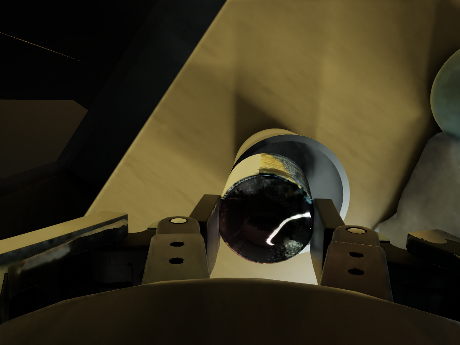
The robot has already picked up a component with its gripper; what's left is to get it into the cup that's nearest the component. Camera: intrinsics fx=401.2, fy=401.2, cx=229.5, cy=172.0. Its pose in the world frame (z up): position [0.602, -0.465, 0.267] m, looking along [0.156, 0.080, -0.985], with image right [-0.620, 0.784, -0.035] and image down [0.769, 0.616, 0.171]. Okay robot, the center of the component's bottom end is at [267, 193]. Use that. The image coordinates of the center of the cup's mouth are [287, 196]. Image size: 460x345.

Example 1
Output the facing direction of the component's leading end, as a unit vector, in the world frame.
[-0.16, -0.03, -0.99]
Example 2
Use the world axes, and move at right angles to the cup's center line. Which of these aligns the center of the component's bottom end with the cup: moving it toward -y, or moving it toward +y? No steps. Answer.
+y
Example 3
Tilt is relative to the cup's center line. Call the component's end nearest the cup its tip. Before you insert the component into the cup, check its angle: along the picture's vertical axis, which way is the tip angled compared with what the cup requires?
Up
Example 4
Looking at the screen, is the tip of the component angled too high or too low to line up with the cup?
Too high
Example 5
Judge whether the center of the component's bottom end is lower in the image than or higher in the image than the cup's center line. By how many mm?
3 mm higher
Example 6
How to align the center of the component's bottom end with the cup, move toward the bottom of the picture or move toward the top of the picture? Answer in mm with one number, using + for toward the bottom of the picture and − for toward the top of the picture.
+3
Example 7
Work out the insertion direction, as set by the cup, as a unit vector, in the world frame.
[0.00, 0.00, -1.00]
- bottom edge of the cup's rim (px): [285, 249]
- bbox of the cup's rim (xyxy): [232, 141, 342, 248]
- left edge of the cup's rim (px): [231, 195]
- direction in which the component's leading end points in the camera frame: [0.11, -0.32, 0.94]
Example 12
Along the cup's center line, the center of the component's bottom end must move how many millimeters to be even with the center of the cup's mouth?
Can't tell exactly from nearly end-on: roughly 1 to 21 mm. A side view would settle it.
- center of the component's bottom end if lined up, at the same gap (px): [289, 200]
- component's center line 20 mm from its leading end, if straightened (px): [270, 204]
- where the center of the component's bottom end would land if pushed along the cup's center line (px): [266, 188]
